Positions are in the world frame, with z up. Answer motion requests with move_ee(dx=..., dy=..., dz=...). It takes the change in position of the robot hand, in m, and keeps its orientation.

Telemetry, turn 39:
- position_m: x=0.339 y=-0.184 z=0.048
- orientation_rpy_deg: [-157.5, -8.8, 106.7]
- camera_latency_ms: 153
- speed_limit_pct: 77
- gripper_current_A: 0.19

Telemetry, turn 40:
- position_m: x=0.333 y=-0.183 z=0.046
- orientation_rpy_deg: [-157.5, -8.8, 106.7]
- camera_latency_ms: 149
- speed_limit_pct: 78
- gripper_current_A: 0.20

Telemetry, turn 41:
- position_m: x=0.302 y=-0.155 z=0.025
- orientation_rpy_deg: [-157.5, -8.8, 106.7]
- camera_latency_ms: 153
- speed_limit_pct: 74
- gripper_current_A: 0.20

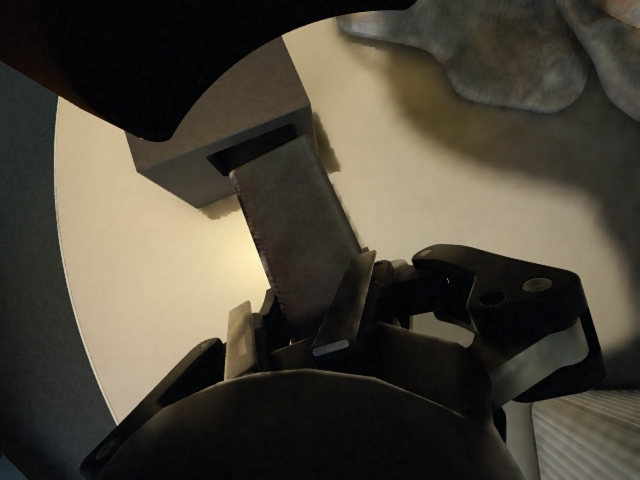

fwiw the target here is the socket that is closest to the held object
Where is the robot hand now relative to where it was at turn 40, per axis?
x=-0.031 y=0.028 z=-0.021
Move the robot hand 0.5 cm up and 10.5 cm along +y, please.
move_ee(dx=0.000, dy=0.105, dz=0.005)
